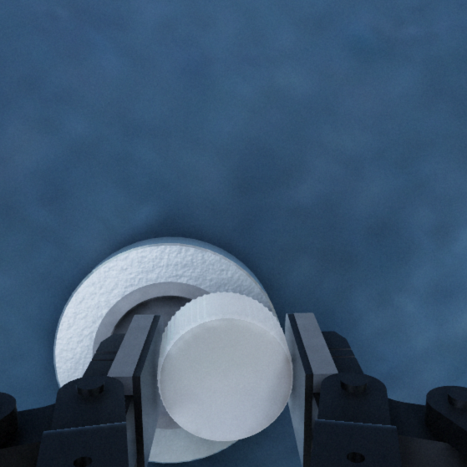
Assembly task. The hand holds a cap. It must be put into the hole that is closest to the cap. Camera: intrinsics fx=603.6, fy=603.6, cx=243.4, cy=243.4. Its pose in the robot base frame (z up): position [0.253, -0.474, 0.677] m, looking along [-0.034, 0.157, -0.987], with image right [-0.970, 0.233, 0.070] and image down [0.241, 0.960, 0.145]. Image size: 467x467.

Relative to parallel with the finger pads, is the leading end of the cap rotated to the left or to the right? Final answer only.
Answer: left
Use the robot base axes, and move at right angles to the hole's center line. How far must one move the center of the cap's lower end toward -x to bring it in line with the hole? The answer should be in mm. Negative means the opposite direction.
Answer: -16
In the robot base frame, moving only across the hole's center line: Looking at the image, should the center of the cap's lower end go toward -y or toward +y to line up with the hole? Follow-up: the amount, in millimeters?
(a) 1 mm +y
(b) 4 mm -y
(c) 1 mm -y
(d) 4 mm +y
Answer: d
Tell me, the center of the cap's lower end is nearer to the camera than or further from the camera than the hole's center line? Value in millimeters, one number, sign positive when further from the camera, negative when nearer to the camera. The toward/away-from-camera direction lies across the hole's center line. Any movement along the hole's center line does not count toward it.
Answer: -8
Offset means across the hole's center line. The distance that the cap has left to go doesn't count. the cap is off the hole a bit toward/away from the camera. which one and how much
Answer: toward, 8 mm
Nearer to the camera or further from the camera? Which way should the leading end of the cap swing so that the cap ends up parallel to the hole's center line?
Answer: further
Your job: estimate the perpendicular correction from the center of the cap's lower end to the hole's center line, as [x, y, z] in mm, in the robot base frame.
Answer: [16.0, 3.6, 0.0]
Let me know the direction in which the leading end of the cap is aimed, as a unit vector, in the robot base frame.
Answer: [-0.01, -0.07, -1.00]
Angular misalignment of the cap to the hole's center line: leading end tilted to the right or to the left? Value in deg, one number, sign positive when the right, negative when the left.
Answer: 0
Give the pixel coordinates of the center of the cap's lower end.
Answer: (223, 351)
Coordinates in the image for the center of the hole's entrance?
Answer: (170, 356)
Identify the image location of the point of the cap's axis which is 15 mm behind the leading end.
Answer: (225, 376)
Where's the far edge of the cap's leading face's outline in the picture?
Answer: (220, 410)
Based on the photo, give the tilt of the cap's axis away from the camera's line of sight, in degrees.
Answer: 23 degrees
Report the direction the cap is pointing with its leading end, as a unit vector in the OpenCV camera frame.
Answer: [-0.07, -0.21, 0.97]
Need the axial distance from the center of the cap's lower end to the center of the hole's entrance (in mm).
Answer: 18 mm
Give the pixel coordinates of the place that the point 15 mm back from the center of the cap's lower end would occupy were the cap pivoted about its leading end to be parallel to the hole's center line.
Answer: (225, 372)
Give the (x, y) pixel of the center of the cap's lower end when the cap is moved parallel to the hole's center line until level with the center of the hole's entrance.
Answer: (220, 331)
